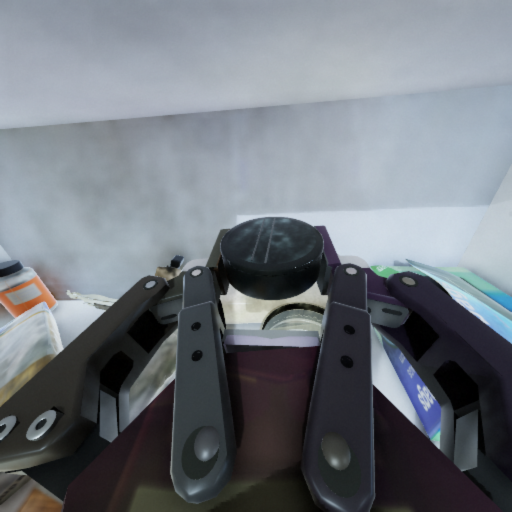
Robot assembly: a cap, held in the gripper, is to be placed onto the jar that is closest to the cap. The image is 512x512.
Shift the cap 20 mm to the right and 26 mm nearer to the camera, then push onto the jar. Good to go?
No. Swing the cap's rear end 8° further from the camera, pivoting on its bottom. Then make that move, and push it straight on.
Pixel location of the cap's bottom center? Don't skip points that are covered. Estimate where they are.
(271, 265)
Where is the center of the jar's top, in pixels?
(305, 333)
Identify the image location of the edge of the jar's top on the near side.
(309, 384)
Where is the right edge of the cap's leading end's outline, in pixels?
(319, 267)
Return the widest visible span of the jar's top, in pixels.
102 px
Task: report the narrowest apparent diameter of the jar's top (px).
79 px
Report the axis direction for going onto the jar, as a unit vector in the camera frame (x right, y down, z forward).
[0.06, 0.88, 0.48]
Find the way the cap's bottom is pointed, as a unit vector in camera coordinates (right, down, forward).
[0.08, 0.81, 0.59]
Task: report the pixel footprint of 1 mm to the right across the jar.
2.0
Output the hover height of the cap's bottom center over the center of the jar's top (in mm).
25 mm
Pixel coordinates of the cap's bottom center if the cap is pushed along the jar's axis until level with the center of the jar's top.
(272, 297)
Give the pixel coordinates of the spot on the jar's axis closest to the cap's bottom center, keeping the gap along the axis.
(309, 296)
